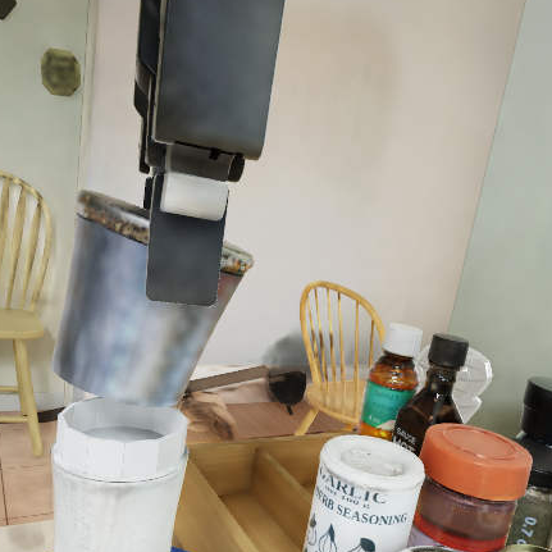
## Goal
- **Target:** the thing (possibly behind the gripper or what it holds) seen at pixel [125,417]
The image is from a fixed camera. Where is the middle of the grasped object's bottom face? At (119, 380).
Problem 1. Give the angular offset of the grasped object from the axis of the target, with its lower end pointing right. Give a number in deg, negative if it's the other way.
-12
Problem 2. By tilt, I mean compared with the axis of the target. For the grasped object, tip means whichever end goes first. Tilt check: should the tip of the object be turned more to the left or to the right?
right
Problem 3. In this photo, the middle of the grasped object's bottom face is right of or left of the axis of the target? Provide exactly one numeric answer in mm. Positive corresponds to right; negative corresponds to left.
-4
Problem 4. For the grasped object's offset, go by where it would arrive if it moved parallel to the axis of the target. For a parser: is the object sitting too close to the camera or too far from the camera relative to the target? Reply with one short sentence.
It is too far from the camera.
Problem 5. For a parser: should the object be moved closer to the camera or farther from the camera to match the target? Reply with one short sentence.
It should be moved closer to the camera.
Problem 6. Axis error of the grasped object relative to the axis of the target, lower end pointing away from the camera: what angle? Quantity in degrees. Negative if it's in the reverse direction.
-1
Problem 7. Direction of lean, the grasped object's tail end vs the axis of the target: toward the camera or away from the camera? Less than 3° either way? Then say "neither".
neither
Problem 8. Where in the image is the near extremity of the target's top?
(124, 443)
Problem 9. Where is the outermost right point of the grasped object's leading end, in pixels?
(181, 397)
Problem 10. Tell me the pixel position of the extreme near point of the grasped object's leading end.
(116, 402)
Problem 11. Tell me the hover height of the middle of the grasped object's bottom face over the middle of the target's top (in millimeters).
9 mm
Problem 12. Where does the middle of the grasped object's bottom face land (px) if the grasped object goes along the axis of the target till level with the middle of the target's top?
(117, 402)
